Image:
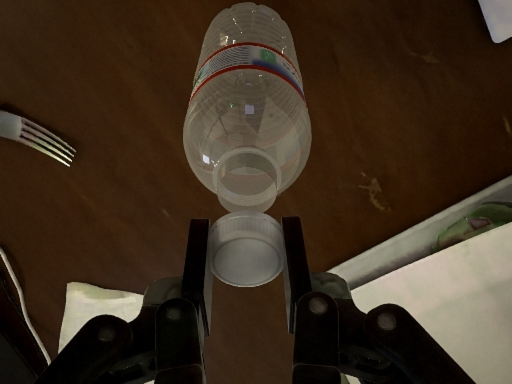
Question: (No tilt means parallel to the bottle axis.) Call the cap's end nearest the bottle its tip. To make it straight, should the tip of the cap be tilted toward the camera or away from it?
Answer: The tip should be tilted 2.7° away from the camera.
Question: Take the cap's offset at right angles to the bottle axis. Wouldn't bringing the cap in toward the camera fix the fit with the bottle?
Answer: Yes
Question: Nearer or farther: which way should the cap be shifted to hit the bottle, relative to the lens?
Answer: Nearer
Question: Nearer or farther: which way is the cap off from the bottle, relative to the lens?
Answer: Farther
